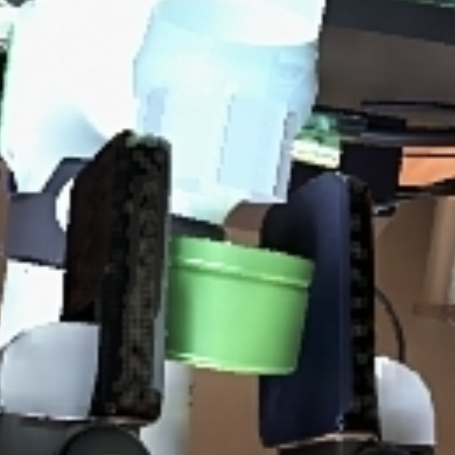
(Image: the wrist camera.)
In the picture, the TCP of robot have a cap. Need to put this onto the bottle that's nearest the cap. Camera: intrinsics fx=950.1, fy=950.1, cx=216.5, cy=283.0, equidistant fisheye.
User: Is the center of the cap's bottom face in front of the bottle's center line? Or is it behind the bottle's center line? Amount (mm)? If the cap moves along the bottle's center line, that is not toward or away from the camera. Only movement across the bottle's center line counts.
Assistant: Hard to tell from this view: somewhere between 6.0 mm in front and 16.0 mm behind. A closer look or another angle would help.
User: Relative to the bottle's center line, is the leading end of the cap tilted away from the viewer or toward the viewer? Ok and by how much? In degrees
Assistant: 1 deg away
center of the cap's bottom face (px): [217, 245]
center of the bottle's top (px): [206, 188]
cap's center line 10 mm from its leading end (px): [206, 316]
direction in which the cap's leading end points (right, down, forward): [0.16, -0.99, 0.00]
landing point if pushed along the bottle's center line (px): [226, 193]
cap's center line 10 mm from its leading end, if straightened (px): [206, 316]
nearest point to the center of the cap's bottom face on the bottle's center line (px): [197, 241]
